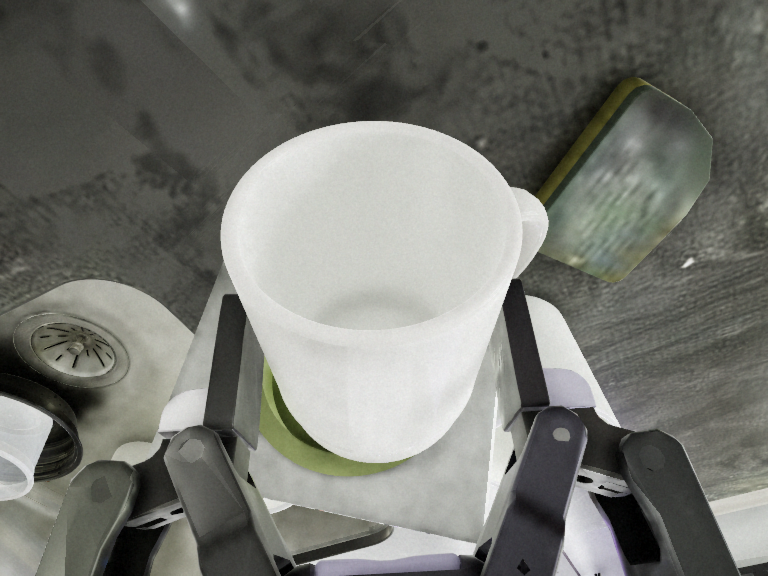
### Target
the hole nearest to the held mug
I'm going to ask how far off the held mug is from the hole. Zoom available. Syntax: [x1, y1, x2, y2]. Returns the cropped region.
[190, 130, 610, 550]
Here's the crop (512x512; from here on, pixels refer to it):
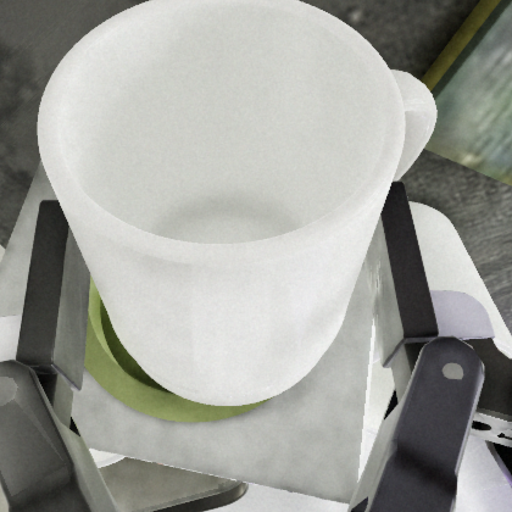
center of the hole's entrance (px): (197, 279)
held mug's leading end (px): (228, 297)
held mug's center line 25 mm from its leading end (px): (226, 257)
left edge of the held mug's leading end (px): (120, 315)
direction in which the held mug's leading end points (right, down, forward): [0.00, 0.58, 0.82]
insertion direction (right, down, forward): [0.02, 0.45, 0.89]
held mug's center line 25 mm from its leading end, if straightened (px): (225, 270)
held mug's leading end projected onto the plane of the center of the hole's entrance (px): (228, 302)
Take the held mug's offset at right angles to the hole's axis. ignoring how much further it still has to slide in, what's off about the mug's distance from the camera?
it's too close
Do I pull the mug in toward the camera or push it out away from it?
Push it out away from the camera, 9.1 mm.
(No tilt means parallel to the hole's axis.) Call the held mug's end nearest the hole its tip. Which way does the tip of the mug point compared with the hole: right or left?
Left
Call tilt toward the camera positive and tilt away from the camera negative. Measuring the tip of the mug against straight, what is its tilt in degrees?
+8°
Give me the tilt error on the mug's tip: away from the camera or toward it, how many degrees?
Toward the camera, 8°
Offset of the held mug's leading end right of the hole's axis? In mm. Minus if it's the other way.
+8.5
